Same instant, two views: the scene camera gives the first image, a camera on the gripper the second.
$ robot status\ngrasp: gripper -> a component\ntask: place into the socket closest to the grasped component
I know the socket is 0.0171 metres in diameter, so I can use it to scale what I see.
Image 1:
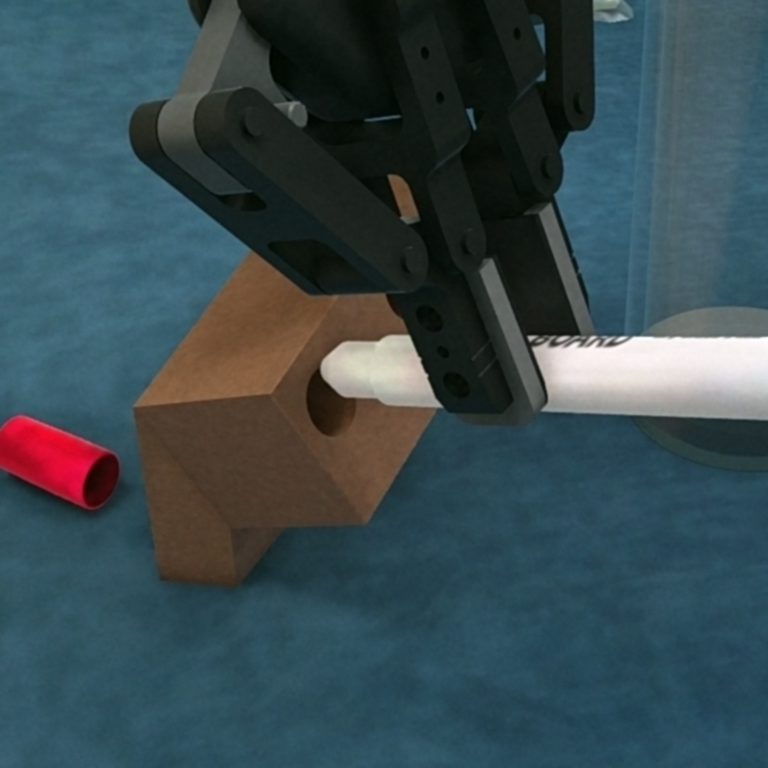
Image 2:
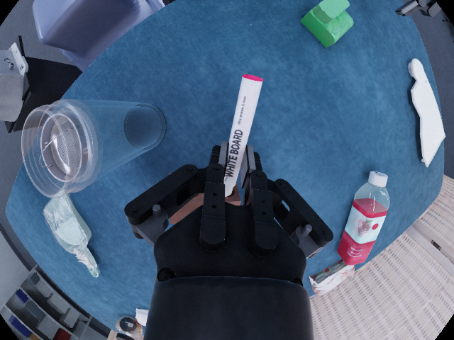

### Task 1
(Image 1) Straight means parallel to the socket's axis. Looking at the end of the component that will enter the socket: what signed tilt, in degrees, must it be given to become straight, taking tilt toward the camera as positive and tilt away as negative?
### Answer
-2°
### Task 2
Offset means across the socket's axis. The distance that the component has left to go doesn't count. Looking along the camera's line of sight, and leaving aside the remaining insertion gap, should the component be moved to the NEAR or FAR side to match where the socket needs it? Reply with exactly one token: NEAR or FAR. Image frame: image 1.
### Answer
FAR
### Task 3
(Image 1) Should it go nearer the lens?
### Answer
No
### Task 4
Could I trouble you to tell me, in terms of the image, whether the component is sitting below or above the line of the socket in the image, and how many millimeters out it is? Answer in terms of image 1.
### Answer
Above, 7 mm
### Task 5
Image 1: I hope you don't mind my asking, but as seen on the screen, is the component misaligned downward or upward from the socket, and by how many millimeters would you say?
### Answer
Upward, 7 mm
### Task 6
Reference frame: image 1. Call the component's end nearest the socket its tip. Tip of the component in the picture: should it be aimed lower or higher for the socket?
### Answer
lower
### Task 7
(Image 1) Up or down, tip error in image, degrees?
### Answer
Up 5°
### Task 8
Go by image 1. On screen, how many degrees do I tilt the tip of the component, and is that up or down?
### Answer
5°, down
